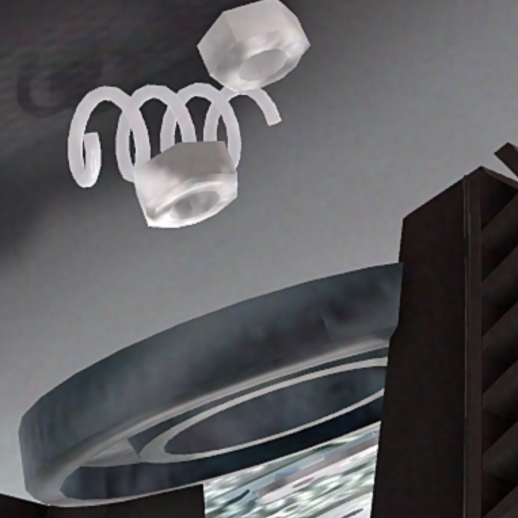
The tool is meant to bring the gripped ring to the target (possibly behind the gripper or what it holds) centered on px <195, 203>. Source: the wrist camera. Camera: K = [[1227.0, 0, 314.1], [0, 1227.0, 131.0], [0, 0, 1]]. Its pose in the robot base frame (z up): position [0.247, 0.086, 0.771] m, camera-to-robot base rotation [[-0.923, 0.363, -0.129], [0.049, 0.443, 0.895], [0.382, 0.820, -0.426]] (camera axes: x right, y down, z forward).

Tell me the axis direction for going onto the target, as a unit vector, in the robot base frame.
[0.00, 0.00, -1.00]
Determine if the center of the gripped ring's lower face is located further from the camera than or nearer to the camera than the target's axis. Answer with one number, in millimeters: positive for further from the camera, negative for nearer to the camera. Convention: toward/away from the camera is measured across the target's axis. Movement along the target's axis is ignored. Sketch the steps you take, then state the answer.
Leading end at (267, 360), target at (195, 203)
Gap along the axis ≈ 14.7 mm
Pushed straight on, it lands at (213, 228)
Its miss has a component of 29.7 px further from the camera
Scale that way ≈ 4.14 px/mm
Offset = 29.7 / 4.14 = 7.2 mm
Answer: 7.2
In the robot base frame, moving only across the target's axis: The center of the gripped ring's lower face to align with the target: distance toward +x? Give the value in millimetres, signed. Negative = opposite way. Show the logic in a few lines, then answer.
Move to the right ≈ -0.8 mm, along [-1.00, -0.02, 0.00]
Move further from the camera ≈ -7.2 mm, along [-0.02, 1.00, 0.00]
x: -0.8 × -1.0 + -7.2 × -0.02 = 0.9 mm
Answer: 0.9
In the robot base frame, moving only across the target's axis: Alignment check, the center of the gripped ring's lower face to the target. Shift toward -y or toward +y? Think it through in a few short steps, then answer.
Move to the right ≈ -0.8 mm, along [-1.00, -0.02, 0.00]
Move further from the camera ≈ -7.2 mm, along [-0.02, 1.00, 0.00]
y: -0.8 × -0.02 + -7.2 × 1.0 = -7.2 mm
Answer: -y
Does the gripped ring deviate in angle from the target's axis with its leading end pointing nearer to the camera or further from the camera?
Nearer
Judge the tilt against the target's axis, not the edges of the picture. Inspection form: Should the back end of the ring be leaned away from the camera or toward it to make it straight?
The back end should be leaned 4° toward the camera.
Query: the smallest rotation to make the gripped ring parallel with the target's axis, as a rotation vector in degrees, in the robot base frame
[4, -4, 0]
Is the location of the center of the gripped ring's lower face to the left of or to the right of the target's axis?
Right
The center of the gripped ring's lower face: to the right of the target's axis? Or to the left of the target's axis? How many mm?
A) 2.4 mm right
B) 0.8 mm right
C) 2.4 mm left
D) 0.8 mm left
B
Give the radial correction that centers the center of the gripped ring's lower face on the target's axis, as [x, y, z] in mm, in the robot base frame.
[0.9, -7.2, 0.0]
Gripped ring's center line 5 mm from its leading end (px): (283, 411)
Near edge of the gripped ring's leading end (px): (242, 300)
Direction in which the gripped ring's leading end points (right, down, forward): [-0.31, -0.88, 0.37]
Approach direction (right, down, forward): [-0.38, -0.82, 0.43]
